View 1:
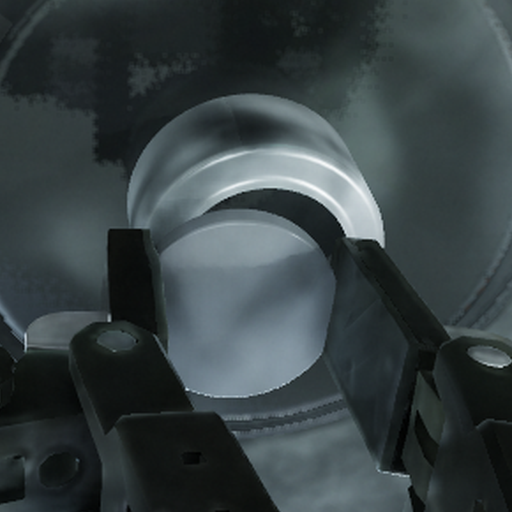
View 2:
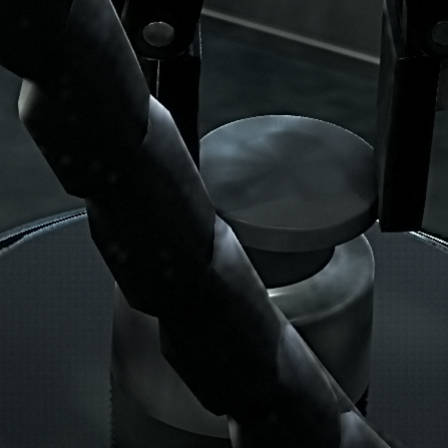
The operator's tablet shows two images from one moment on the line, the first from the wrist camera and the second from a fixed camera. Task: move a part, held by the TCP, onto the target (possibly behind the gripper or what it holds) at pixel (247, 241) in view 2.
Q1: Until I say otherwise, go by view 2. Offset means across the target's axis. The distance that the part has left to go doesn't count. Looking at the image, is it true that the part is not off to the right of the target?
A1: No
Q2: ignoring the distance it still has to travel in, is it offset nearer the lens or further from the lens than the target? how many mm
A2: further from the lens, 2.8 mm
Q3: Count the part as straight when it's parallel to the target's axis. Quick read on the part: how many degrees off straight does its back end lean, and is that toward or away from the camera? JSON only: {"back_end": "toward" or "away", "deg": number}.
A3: {"back_end": "toward", "deg": 4}
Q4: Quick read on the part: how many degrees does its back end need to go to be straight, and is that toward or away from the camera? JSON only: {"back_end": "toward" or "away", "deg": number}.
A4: {"back_end": "away", "deg": 4}
